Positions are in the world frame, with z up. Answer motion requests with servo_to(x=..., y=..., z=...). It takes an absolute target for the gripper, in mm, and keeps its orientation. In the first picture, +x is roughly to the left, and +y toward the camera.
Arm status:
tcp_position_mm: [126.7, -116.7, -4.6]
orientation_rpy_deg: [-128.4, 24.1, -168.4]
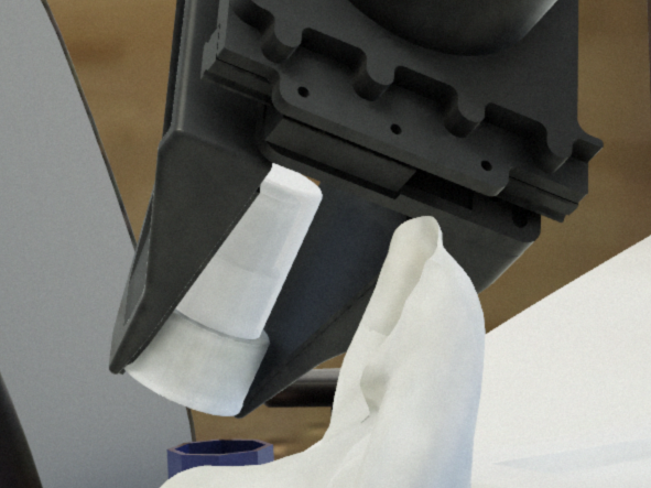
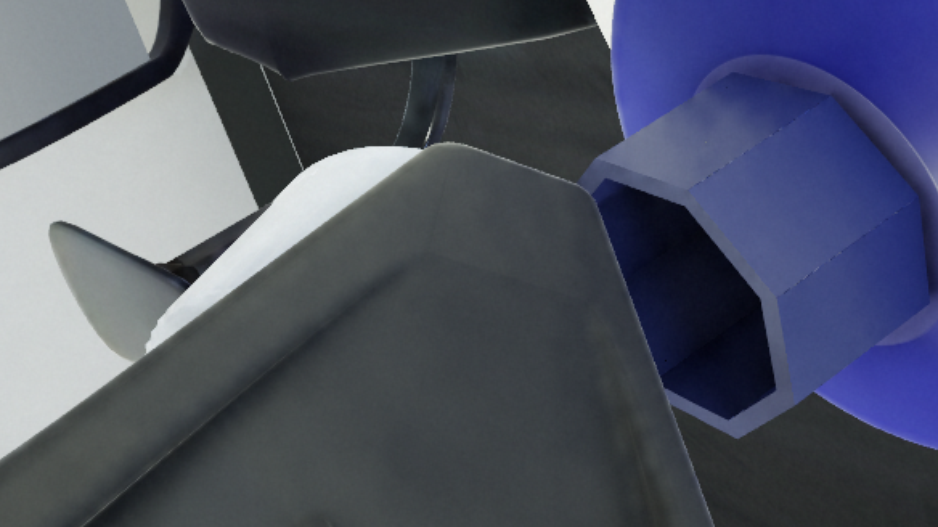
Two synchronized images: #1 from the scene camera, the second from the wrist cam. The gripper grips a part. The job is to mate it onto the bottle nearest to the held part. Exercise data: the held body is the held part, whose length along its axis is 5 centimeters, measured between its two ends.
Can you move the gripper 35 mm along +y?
servo_to(x=126.7, y=-81.7, z=-4.6)
